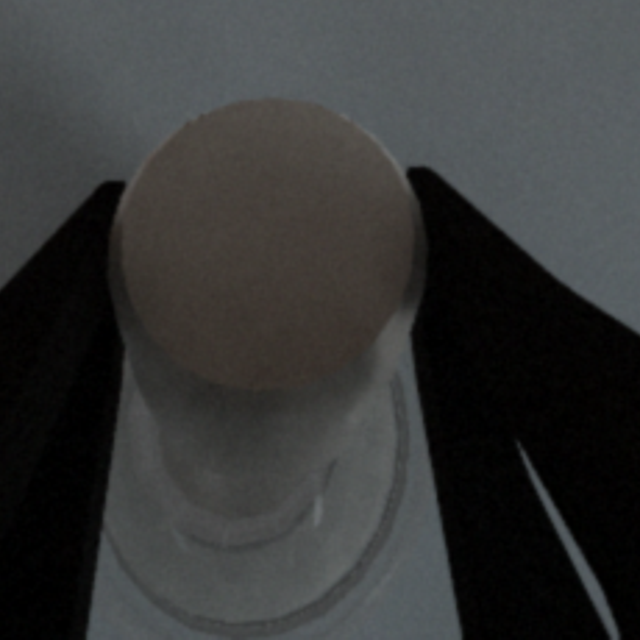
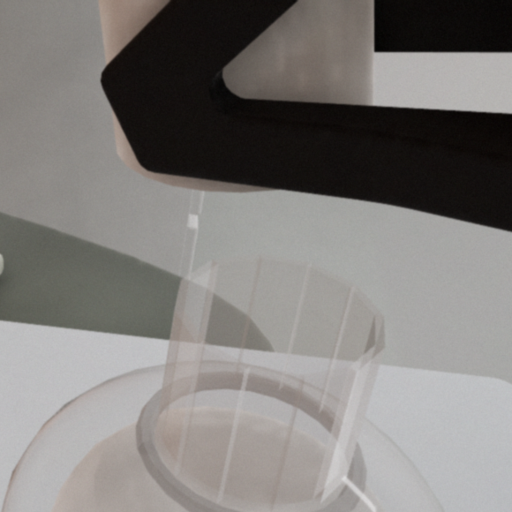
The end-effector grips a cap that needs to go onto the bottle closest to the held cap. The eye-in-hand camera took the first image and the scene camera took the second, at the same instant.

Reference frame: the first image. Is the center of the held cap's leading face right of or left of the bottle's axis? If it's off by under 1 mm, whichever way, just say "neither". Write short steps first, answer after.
Leading end at (265, 323), bottle at (232, 421)
Gap along the axis ≈ 24.0 mm
Pushed straight on, it lands at (265, 341)
Its miss has a component of 33.7 px right
Scale that way ≈ 6.36 px/mm
Offset = 33.7 / 6.36 = 5.3 mm
So: right

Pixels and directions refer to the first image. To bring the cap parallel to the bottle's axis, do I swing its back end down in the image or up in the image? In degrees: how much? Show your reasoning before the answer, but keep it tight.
Leading end at (265, 323)
20 mm back along its center line: (266, 264)
If it were straight, that would be at (264, 302)
The difference has a component of 39.2 px up in the image
At about 9.03 px/mm, that's 39.2 / 9.03 = 4.3 mm
Its back end leans asin(4.3 / 20) = 12° that way, so its leading end points down in the image
So: down, 12°

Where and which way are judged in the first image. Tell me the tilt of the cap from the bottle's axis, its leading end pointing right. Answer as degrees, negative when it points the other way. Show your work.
Leading end at (265, 323)
20 mm back along its center line: (266, 264)
If it were straight, that would be at (264, 302)
The difference has a component of 1.9 px right
At about 8.58 px/mm, that's 1.9 / 8.58 = 0.2 mm
Its back end leans asin(0.2 / 20) = 1° that way, so its leading end points left
So: -1

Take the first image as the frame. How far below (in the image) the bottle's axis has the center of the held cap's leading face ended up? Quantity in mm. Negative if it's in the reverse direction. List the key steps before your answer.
Leading end at (265, 323), bottle at (232, 421)
Gap along the axis ≈ 24.0 mm
Pushed straight on, it lands at (265, 341)
Its miss has a component of 80.2 px up in the image
Scale that way ≈ 7.04 px/mm
Offset = 80.2 / 7.04 = 11.4 mm
So: -11.4
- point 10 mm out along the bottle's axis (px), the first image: (230, 420)
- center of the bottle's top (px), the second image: (280, 312)
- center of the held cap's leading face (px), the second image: (243, 137)
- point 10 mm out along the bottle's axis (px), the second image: (293, 257)
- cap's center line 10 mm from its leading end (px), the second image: (239, 70)
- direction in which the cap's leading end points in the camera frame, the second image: [0.09, 0.84, 0.53]
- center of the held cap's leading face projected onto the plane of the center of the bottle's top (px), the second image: (217, 275)

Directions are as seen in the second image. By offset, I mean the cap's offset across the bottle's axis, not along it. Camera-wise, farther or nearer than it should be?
Farther

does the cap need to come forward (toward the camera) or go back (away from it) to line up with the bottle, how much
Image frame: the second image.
forward, 6.8 mm
